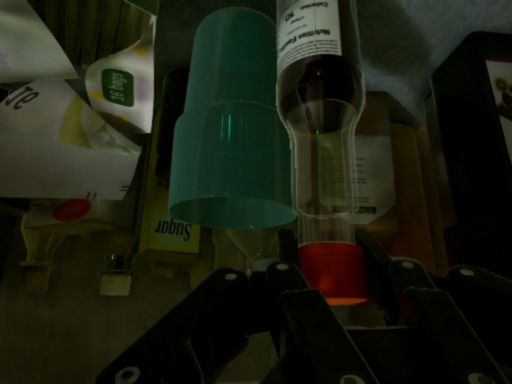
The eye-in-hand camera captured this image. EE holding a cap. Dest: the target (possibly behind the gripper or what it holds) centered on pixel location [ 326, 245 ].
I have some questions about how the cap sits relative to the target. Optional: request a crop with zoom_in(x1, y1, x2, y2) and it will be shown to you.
zoom_in(260, 210, 380, 330)
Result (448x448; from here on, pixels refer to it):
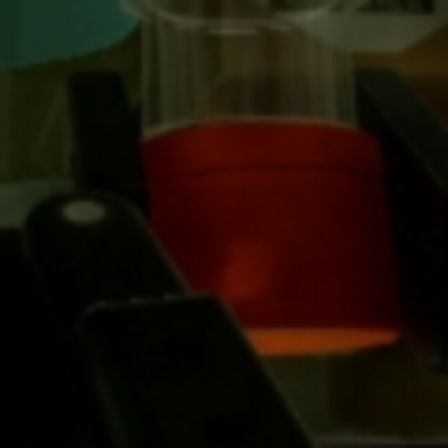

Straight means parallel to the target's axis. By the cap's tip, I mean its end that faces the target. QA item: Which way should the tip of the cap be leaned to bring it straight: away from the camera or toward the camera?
The tip should be leaned 5° toward the camera.

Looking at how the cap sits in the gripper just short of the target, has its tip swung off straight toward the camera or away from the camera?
Its tip has swung 5° away from the camera.

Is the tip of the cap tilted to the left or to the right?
The tip is tilted to the left.

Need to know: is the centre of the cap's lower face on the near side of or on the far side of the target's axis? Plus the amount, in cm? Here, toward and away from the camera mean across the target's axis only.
Hard to tell from this view: probably between 0.50 cm to the near side and 0.80 cm to the far side. A closer look or another angle would help.
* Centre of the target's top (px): (248, 133)
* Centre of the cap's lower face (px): (245, 152)
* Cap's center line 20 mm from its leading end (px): (261, 321)
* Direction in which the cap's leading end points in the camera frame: [-0.01, -0.92, 0.40]
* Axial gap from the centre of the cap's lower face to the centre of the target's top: 0.24 cm
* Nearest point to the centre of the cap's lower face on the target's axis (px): (249, 153)
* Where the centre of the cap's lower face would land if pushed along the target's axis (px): (244, 133)
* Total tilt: 6 degrees
